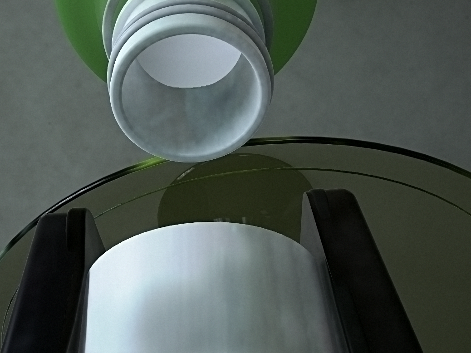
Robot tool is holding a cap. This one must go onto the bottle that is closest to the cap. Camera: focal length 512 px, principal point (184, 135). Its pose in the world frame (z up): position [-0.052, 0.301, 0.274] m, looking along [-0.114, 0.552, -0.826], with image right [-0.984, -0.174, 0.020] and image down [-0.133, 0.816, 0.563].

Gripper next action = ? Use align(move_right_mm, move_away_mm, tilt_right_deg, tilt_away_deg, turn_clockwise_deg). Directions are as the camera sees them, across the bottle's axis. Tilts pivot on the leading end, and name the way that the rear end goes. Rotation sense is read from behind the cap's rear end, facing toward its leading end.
align(-0.1, -12.4, 0, -10, 0)

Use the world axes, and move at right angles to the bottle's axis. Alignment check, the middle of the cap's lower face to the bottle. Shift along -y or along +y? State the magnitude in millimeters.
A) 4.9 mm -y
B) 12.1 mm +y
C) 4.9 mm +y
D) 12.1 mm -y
D

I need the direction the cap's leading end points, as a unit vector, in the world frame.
[0.04, -0.17, -0.98]

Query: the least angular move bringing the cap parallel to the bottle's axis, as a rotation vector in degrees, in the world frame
[10, 3, 0]

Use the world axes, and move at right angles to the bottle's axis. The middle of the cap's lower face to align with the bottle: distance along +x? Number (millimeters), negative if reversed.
3.0

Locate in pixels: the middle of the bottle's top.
(190, 99)

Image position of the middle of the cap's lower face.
(202, 290)

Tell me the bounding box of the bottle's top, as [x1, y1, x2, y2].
[110, 23, 271, 164]

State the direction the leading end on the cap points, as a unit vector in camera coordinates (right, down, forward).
[-0.03, -0.70, 0.72]

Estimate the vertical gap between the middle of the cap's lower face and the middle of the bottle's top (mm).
27.2

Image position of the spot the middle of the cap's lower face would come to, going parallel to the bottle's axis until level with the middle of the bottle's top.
(194, 162)

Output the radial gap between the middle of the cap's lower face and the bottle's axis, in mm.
12.4
